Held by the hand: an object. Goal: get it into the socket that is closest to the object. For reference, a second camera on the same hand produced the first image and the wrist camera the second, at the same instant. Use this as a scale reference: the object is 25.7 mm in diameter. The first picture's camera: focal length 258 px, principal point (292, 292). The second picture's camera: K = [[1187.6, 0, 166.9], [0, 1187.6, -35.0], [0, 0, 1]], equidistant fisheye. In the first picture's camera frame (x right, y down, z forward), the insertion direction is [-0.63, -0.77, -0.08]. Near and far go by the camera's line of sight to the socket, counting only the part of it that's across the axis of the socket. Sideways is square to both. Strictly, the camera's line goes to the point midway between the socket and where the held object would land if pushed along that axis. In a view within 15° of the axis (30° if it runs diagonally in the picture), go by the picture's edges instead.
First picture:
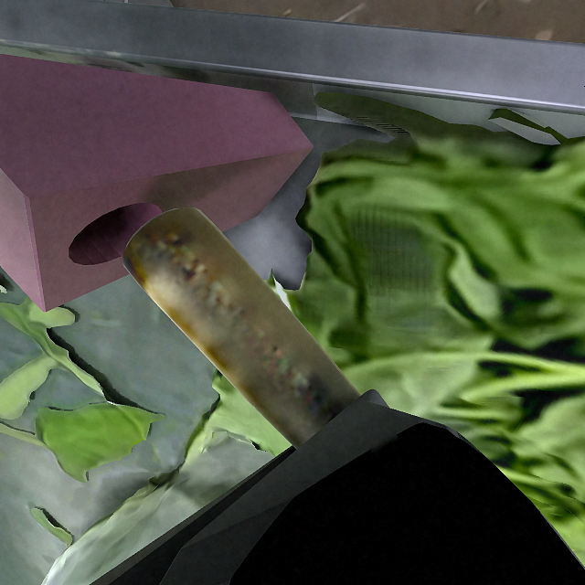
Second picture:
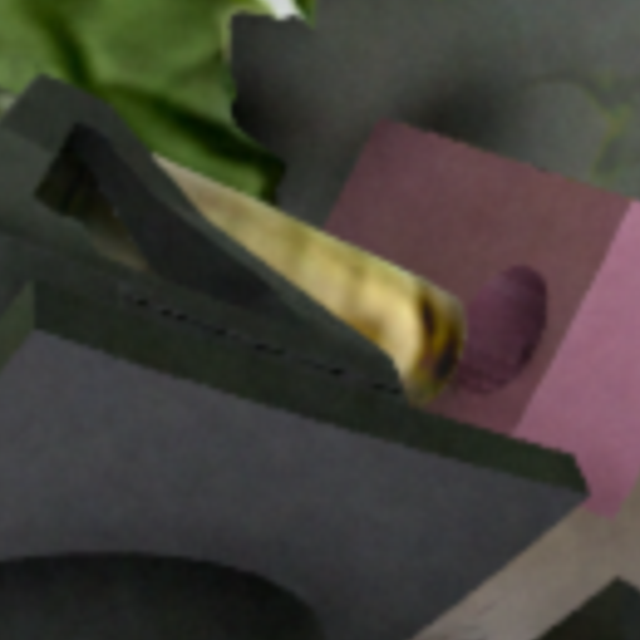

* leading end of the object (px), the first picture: (160, 233)
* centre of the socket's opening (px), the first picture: (120, 235)
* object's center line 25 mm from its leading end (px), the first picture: (221, 301)
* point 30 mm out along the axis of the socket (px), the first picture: (189, 314)
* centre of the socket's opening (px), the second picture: (499, 330)
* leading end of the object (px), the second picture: (432, 357)
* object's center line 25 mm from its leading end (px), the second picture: (325, 310)
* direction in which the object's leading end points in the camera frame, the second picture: [0.87, 0.46, 0.19]
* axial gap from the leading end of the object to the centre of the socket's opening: 8.4 mm
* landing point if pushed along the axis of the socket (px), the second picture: (465, 371)
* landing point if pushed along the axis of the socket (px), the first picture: (139, 209)

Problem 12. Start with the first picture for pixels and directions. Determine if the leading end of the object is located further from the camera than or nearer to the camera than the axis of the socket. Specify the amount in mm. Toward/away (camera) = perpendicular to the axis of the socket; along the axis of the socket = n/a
7.2 mm nearer

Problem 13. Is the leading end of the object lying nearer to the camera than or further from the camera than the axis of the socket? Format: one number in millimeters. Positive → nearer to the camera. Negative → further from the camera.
7.2

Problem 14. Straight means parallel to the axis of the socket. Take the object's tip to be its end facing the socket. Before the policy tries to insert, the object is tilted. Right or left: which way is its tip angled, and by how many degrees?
Left, 1.6 degrees

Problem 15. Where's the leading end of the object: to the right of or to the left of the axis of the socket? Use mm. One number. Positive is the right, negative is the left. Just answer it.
8.4

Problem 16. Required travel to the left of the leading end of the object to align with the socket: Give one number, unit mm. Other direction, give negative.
8.4

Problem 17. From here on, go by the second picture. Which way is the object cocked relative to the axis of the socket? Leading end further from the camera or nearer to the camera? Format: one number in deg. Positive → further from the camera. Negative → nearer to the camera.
-1.5
